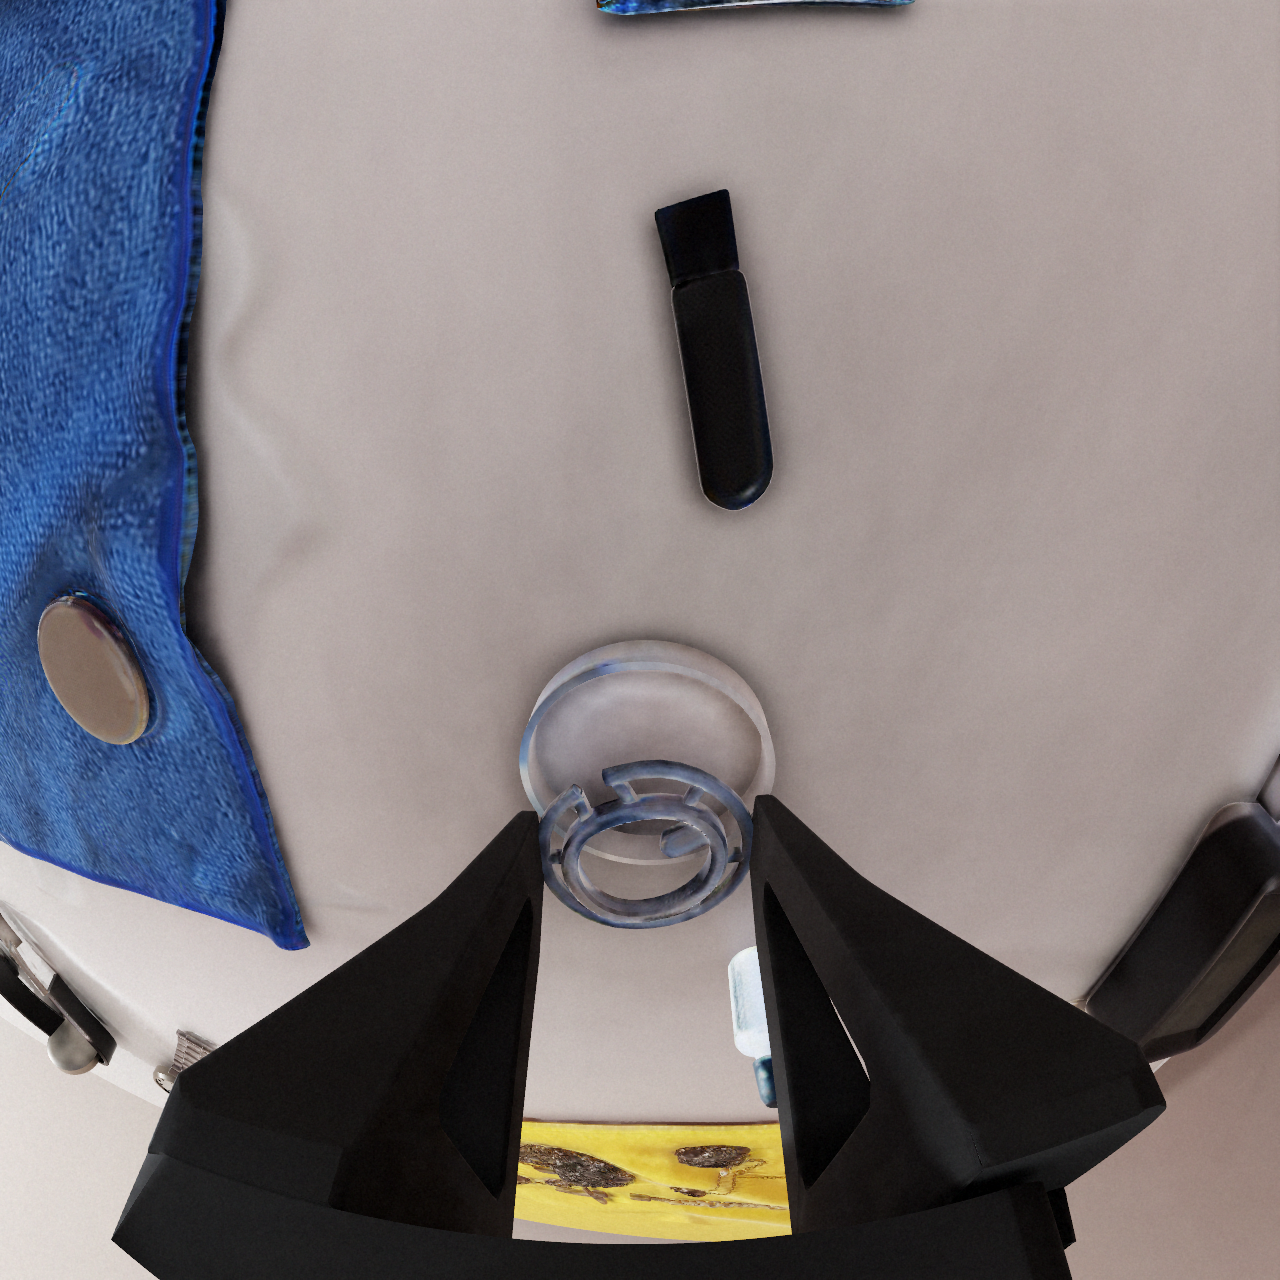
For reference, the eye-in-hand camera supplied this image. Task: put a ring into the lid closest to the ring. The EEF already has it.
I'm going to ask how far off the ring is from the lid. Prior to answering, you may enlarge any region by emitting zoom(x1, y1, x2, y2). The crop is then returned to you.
zoom(440, 490, 930, 980)
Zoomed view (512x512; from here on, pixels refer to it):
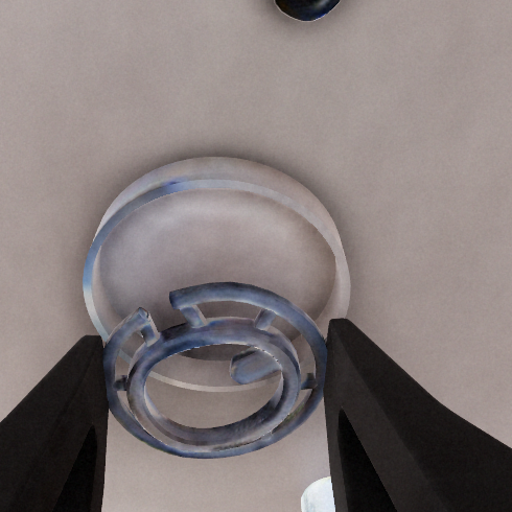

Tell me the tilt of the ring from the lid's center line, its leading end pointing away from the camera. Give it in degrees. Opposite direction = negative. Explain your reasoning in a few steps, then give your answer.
Leading end at (210,374)
10 mm back along its center line: (211,416)
If it were straight, that would be at (207,417)
The difference has a component of 1.0 px towards the camera
At about 4.19 px/mm, that's 1.0 / 4.19 = 0.2 mm
Its tail end leans asin(0.2 / 10) = 1° that way, so its leading end points away from the camera
=> 1

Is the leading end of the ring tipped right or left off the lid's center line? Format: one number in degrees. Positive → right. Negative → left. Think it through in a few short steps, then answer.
Leading end at (210,374)
10 mm back along its center line: (211,416)
If it were straight, that would be at (207,417)
The difference has a component of 3.3 px right
At about 6.38 px/mm, that's 3.3 / 6.38 = 0.5 mm
Its tail end leans asin(0.5 / 10) = 3° that way, so its leading end points left
=> -3

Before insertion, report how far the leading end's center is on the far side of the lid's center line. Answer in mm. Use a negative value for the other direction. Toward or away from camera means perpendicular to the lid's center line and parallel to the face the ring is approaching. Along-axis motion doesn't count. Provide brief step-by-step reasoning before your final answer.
Leading end at (210,374), lid at (215,297)
Gap along the axis ≈ 12.3 mm
Pushed straight in, it lands at (213,327)
Its miss has a component of 29.9 px away from the camera
Scale that way ≈ 4.29 px/mm
Offset = 29.9 / 4.29 = 7.0 mm
=> 7.0

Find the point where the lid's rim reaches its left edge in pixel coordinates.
(90,289)

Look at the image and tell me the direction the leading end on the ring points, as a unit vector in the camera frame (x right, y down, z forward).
[-0.01, -0.42, 0.91]

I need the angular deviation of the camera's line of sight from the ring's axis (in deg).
43°
